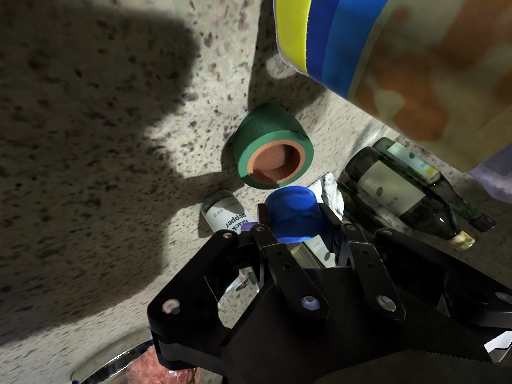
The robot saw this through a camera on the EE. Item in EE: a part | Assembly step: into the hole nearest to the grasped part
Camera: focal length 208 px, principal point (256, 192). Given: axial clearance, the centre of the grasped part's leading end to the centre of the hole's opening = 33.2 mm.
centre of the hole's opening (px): (276, 164)
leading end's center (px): (289, 201)
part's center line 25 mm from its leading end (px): (295, 229)
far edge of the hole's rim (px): (282, 179)
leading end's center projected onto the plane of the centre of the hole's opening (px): (278, 172)

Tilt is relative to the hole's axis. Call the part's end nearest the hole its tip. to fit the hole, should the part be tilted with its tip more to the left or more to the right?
left

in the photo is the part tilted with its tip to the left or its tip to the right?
right

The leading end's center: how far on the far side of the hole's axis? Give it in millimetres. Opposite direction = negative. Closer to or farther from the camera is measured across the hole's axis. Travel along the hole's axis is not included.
10.9

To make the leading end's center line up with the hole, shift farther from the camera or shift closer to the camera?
closer
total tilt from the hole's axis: 8°
